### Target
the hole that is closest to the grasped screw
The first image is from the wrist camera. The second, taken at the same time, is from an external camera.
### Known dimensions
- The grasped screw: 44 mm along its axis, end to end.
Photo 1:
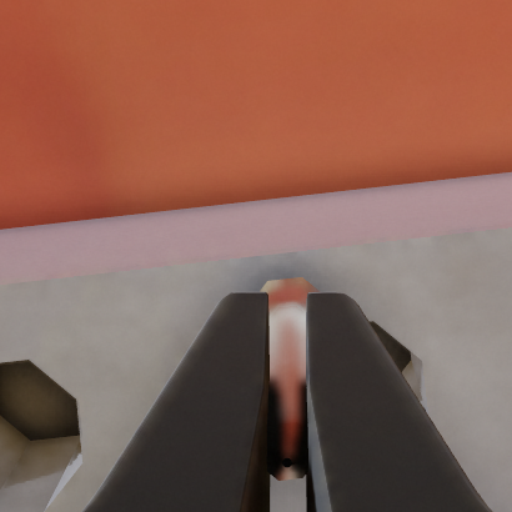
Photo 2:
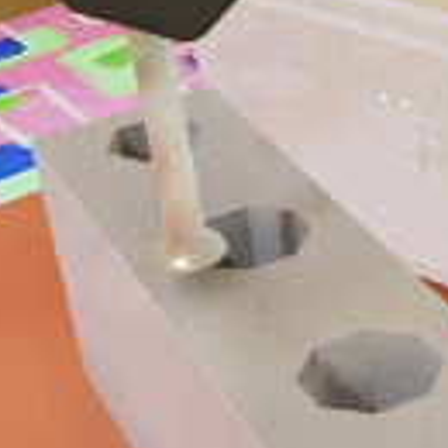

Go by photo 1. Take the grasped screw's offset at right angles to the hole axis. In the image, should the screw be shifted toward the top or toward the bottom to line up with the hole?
Toward the bottom
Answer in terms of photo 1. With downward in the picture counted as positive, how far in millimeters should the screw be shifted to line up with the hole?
+7.4 mm
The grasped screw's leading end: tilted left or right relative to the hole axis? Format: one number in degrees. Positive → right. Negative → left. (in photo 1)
0
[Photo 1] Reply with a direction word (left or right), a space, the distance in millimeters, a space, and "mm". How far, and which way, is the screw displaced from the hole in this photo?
left 5.5 mm
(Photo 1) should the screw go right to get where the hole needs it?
yes
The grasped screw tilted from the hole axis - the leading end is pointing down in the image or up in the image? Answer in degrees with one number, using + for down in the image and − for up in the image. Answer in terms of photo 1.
0
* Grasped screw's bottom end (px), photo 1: x=289, y=319
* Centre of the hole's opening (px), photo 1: x=351, y=400
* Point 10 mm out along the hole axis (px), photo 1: x=354, y=431
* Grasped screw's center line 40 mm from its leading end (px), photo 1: x=287, y=444
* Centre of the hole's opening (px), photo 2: x=247, y=237
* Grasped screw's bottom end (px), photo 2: x=192, y=261
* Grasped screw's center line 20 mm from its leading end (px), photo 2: x=158, y=87
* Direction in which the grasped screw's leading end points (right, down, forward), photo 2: [0.14, 0.82, 0.56]
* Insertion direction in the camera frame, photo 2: [0.13, 0.82, 0.56]
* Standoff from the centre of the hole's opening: 2.0 mm
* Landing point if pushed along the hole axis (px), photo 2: x=195, y=277
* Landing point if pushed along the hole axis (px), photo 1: x=289, y=315
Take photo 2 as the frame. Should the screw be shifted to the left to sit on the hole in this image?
No
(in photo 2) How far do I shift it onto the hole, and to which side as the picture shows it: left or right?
6.3 mm to the right
